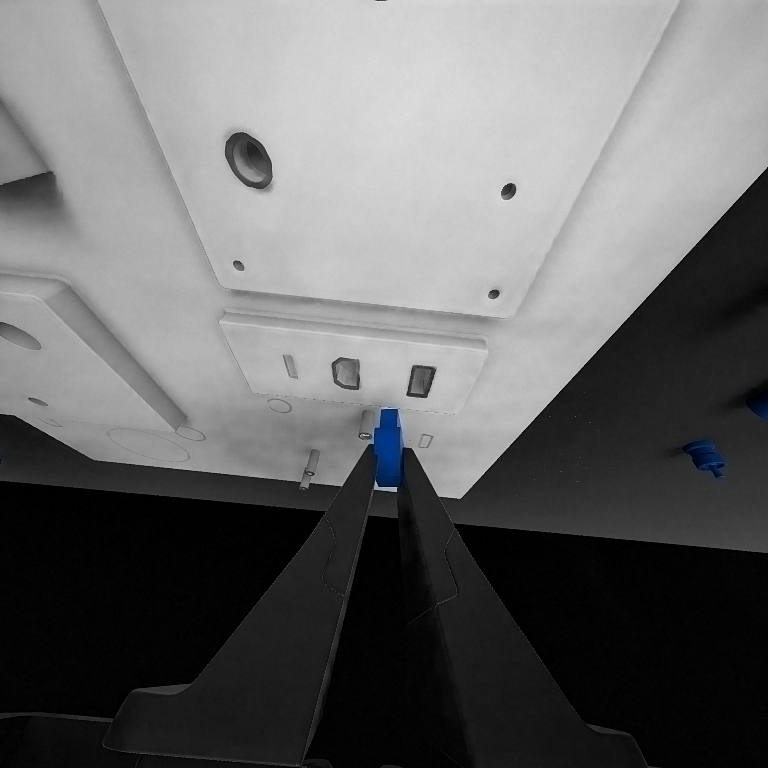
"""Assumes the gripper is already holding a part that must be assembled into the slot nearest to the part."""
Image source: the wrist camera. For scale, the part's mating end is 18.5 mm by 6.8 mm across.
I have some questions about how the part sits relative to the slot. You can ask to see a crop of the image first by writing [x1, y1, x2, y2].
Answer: [310, 330, 510, 530]
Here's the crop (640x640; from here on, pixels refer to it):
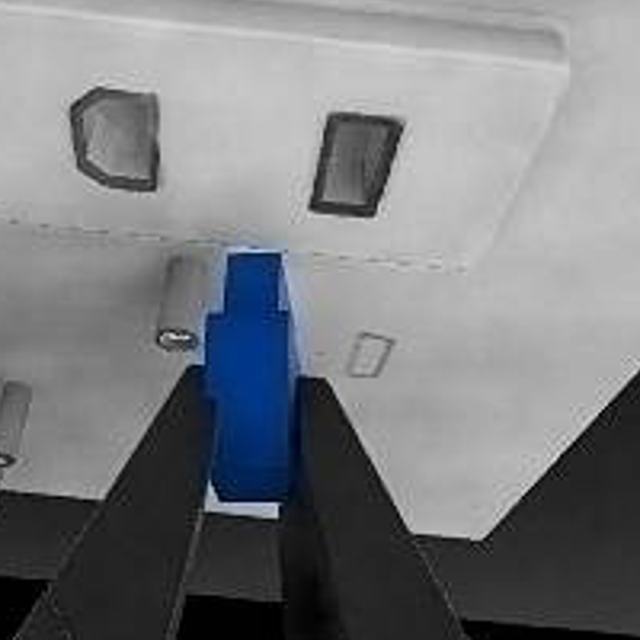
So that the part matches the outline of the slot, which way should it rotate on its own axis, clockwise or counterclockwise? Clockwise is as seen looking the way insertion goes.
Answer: Clockwise
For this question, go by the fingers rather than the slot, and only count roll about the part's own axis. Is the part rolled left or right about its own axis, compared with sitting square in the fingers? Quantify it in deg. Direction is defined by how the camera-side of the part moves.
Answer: Left, 15°
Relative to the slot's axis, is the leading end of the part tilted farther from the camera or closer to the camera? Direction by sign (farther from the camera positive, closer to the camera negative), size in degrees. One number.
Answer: 2
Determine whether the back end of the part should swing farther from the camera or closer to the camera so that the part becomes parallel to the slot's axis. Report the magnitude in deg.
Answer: Farther, 2°
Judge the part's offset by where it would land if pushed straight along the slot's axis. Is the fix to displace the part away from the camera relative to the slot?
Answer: Yes
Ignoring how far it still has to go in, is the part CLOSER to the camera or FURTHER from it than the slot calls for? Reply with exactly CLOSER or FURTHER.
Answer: CLOSER
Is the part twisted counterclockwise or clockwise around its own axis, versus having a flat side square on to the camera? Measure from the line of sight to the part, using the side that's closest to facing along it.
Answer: Counterclockwise
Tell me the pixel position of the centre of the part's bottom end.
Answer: x=263, y=294
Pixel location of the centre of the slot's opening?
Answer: x=353, y=168
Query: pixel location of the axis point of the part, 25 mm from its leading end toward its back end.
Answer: x=252, y=476
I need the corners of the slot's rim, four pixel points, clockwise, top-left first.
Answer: x=339, y=122, x=390, y=128, x=365, y=209, x=320, y=204
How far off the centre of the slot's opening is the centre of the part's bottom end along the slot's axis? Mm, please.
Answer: 25.3 mm
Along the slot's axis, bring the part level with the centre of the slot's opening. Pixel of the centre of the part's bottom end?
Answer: x=273, y=153
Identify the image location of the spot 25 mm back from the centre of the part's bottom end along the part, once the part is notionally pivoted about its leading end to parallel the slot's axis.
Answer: x=250, y=478
